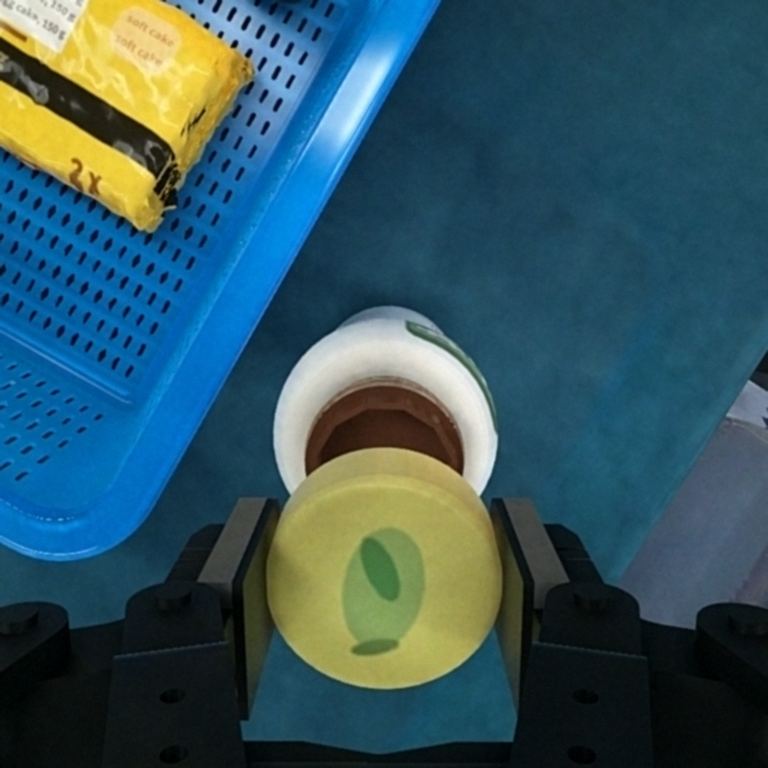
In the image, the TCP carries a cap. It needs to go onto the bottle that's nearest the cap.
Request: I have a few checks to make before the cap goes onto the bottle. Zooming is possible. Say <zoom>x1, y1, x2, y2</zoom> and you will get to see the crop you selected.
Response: <zoom>200, 260, 650, 710</zoom>
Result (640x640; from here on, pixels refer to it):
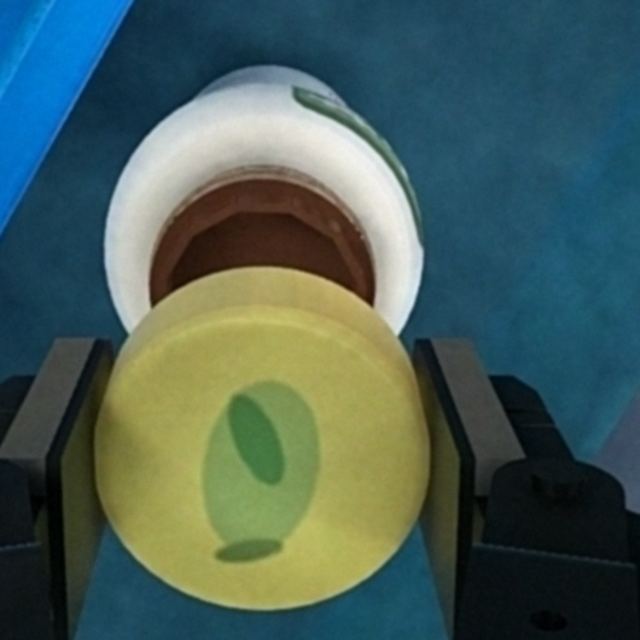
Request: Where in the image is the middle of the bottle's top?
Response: [261, 306]
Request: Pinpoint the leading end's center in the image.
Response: [263, 408]
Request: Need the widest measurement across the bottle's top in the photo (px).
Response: 211 px
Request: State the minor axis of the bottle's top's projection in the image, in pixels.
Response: 205 px
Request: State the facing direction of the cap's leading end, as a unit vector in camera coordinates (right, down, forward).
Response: [0.02, -0.28, 0.96]
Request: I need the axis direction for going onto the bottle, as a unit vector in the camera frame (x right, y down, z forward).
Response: [0.01, -0.12, 0.99]
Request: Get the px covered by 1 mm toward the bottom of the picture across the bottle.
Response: 6.2
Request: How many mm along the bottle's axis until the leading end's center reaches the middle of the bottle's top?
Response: Can't tell exactly when looking along the axis: probably 28 to 48 mm. A look from the side would settle it.
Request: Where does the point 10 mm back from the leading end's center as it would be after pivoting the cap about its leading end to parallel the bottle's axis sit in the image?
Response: [262, 433]
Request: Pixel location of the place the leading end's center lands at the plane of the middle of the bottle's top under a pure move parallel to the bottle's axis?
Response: [265, 334]
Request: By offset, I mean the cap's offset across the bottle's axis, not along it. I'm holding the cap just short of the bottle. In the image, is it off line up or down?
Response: down
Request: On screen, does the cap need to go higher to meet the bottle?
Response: Yes
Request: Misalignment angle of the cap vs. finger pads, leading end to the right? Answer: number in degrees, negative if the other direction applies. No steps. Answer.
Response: 1
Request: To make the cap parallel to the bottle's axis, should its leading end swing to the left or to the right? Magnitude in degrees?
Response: Left, 1 degree
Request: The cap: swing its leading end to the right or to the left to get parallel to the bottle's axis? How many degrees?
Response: Left, 1 degree
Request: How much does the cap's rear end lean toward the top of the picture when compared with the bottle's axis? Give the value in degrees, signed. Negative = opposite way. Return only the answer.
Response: -10
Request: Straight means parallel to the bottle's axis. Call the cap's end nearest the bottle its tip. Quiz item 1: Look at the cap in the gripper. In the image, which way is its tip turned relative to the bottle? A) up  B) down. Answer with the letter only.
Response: A
